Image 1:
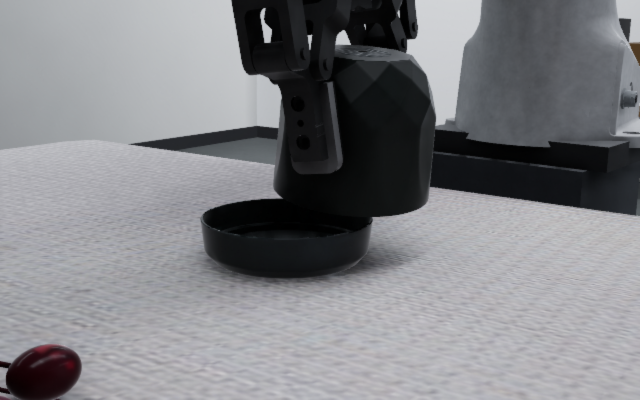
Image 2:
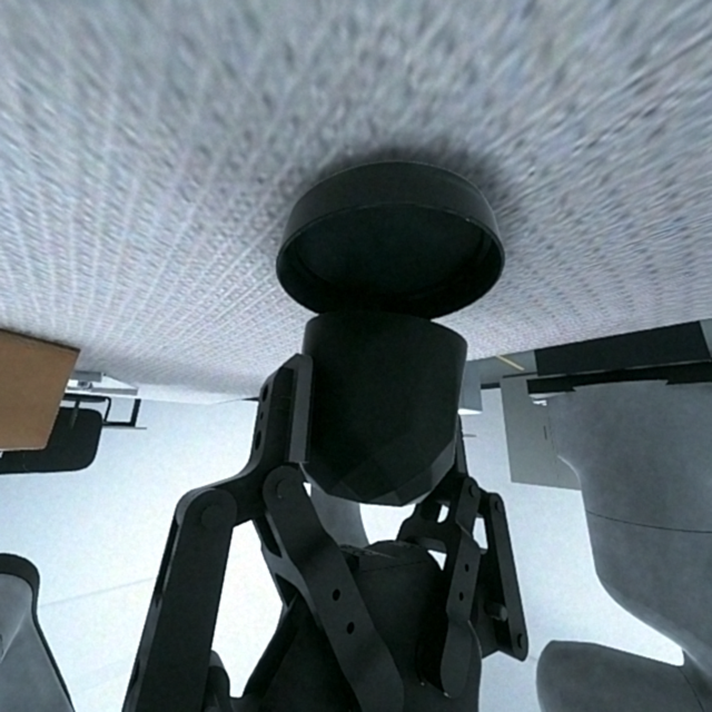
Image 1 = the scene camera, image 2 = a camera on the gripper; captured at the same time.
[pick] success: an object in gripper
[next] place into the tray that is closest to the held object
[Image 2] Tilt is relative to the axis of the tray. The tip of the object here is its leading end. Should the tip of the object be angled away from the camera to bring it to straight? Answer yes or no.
yes
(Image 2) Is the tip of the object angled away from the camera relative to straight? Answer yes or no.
no
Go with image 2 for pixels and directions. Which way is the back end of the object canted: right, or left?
It's canted left.
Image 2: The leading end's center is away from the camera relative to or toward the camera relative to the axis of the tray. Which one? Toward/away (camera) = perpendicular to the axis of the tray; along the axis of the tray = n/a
away
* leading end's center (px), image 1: (350, 189)
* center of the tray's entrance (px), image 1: (286, 216)
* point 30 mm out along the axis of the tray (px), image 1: (287, 154)
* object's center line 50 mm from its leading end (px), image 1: (359, 86)
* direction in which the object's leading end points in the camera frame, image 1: [-0.07, 0.94, 0.33]
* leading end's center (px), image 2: (383, 342)
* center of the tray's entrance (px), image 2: (385, 285)
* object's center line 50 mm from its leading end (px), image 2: (368, 452)
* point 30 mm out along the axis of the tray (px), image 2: (386, 362)
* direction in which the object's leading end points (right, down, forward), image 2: [0.15, -0.96, 0.23]
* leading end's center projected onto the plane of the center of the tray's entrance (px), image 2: (383, 317)
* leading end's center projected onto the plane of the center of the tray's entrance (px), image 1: (350, 214)
